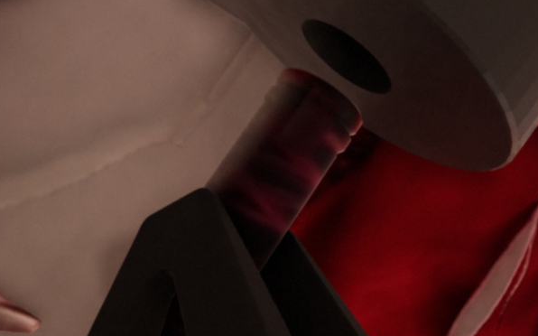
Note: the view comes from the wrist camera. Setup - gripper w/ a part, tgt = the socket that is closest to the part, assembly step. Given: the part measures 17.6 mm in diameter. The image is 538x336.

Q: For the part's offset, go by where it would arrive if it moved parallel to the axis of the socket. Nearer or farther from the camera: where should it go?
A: farther
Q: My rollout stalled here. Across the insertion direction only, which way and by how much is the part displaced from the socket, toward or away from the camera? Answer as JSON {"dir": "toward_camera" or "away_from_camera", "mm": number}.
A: {"dir": "toward_camera", "mm": 1.2}
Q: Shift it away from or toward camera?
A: Away
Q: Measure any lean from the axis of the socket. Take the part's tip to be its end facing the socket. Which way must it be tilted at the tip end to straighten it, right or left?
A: right
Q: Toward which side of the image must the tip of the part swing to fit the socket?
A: Right
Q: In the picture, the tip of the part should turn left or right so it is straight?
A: right
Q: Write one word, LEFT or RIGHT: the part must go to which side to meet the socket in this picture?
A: LEFT
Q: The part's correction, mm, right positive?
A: -1.1 mm
